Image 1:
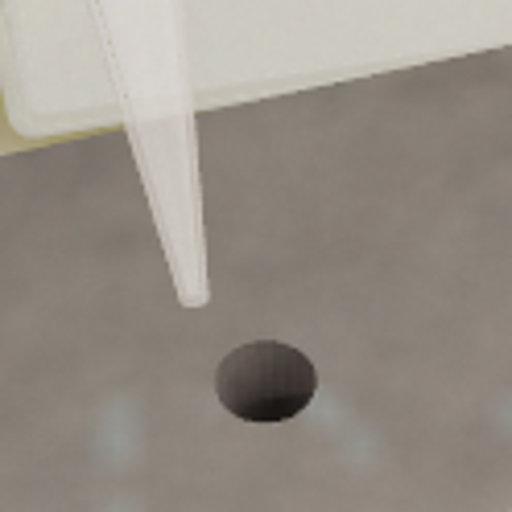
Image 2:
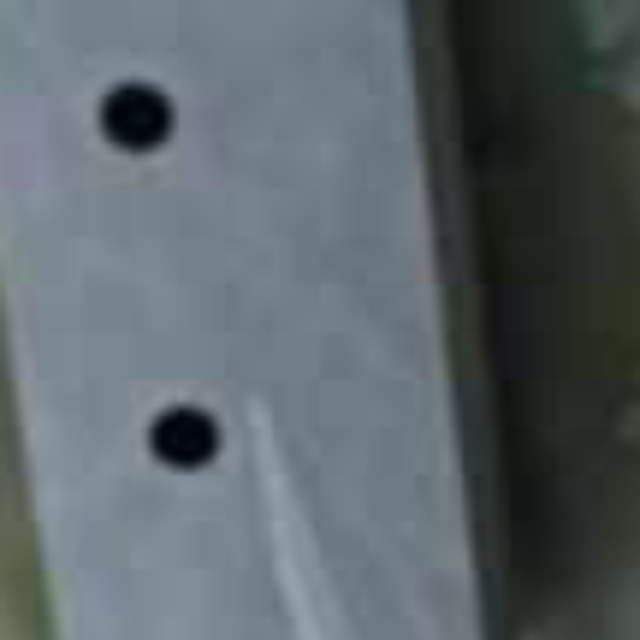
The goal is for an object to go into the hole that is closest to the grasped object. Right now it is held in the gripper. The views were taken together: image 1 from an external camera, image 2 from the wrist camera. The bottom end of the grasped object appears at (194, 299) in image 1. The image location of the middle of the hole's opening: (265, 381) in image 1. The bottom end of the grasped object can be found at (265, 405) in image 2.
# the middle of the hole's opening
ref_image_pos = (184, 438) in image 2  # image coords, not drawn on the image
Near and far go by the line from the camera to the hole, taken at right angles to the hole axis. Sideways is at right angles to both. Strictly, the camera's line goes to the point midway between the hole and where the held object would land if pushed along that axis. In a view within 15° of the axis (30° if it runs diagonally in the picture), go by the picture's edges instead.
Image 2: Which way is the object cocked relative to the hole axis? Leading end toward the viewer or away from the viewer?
away
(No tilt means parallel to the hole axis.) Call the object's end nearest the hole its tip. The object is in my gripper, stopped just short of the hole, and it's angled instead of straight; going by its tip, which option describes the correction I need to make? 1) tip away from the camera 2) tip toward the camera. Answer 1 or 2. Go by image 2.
2
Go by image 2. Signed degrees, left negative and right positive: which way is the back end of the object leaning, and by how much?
+14°
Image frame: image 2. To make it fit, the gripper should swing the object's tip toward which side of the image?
Right
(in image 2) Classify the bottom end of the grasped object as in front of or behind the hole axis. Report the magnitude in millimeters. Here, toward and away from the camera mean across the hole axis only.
in front, 6.1 mm
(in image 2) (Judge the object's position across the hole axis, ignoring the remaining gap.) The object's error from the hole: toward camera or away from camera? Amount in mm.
Toward camera, 6.1 mm.
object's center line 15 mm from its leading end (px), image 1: (160, 122)
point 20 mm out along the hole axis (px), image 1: (260, 195)
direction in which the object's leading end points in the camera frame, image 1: [0.09, 0.80, 0.59]
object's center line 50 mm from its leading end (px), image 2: (359, 628)
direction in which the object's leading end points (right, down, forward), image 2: [-0.34, -0.17, 0.92]
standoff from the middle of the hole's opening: 0.3 mm
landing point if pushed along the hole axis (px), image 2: (266, 404)
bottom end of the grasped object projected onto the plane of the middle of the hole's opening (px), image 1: (194, 302)
